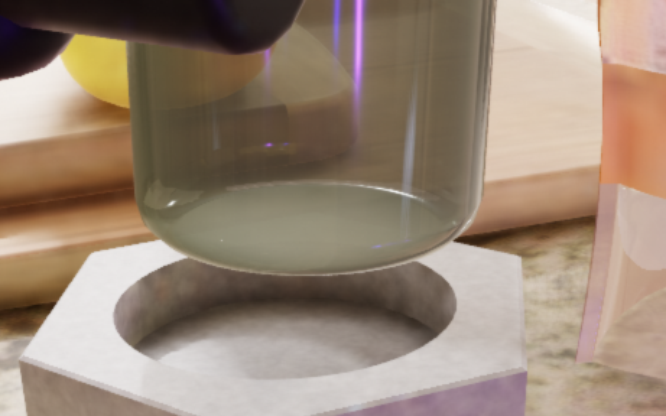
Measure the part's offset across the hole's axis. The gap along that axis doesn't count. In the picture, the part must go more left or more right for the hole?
More left
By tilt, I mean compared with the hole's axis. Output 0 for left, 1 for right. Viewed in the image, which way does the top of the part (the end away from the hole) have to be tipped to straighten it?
0
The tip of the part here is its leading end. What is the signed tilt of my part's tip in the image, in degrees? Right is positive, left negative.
-2°
